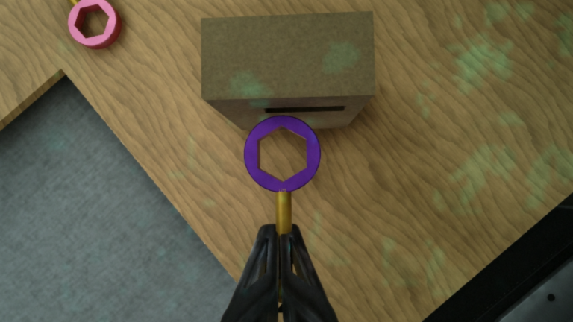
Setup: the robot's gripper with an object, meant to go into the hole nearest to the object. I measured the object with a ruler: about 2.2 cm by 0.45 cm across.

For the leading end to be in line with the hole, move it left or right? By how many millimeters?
Right, 6.7 mm
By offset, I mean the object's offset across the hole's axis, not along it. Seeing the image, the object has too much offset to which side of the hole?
The left
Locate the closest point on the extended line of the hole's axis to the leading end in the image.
(304, 118)
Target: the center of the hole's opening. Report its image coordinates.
(304, 109)
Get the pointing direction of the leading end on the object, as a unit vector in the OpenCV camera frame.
[-0.01, -1.00, 0.02]
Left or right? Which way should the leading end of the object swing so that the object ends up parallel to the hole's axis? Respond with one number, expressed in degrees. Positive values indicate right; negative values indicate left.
0
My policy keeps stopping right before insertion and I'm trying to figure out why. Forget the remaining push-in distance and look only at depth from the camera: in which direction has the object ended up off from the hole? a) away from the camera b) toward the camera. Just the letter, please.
b
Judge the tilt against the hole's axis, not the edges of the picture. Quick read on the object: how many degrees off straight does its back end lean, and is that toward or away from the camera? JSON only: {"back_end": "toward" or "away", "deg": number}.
{"back_end": "away", "deg": 2}
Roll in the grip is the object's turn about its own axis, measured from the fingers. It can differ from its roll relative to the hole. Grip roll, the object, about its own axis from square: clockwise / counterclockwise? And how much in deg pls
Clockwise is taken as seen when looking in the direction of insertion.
Counterclockwise, 6°
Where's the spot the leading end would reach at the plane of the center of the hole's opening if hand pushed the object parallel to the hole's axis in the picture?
(281, 106)
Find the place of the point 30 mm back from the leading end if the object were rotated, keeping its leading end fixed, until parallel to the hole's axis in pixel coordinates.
(283, 220)
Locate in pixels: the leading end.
(282, 116)
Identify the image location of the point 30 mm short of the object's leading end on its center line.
(283, 220)
